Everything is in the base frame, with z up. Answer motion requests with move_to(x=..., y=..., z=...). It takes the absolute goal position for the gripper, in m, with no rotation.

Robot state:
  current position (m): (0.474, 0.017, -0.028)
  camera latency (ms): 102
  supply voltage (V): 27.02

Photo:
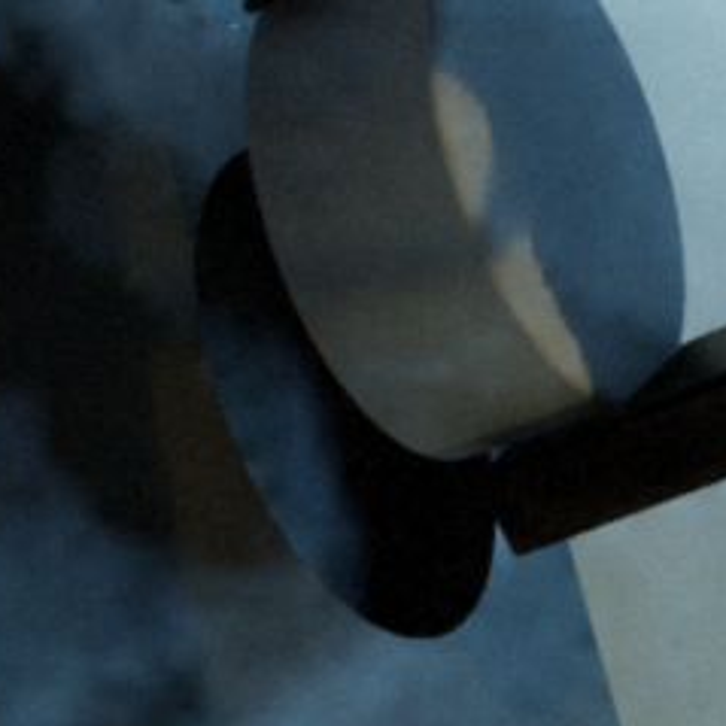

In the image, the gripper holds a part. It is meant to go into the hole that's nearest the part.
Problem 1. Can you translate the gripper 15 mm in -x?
move_to(x=0.459, y=0.017, z=-0.028)
